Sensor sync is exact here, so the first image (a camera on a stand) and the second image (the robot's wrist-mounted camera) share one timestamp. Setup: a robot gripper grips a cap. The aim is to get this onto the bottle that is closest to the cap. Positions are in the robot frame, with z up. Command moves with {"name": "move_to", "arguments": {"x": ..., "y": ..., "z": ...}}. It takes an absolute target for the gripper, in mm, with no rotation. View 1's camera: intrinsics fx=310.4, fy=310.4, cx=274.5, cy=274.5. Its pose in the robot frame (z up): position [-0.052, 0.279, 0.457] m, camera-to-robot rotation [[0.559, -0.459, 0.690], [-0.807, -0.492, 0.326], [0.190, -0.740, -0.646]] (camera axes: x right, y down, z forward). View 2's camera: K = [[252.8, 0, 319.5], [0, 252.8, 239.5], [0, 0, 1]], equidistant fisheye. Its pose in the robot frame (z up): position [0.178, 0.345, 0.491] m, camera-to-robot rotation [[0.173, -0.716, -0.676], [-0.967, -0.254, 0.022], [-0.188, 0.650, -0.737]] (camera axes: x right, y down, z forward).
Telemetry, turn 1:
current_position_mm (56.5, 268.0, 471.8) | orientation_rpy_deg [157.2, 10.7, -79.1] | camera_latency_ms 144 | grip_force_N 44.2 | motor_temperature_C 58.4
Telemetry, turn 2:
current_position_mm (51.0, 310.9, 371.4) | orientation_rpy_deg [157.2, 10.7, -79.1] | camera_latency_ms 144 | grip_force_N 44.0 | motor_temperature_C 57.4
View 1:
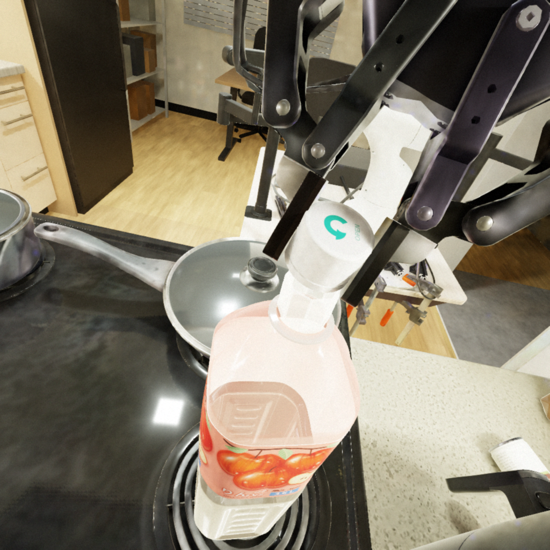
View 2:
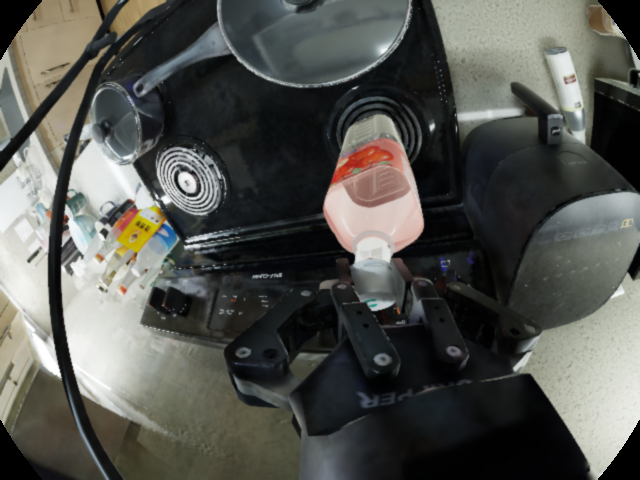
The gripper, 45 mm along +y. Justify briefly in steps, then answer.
Now at (51.0, 310.9, 371.4)
Move by (0.0, 45.0, 0.0)
x: 51.0 + 0.0 = 51.0
y: 310.9 + 45.0 = 355.9
z: 371.4 + 0.0 = 371.4
=> {"name": "move_to", "arguments": {"x": 51.0, "y": 355.9, "z": 371.4}}
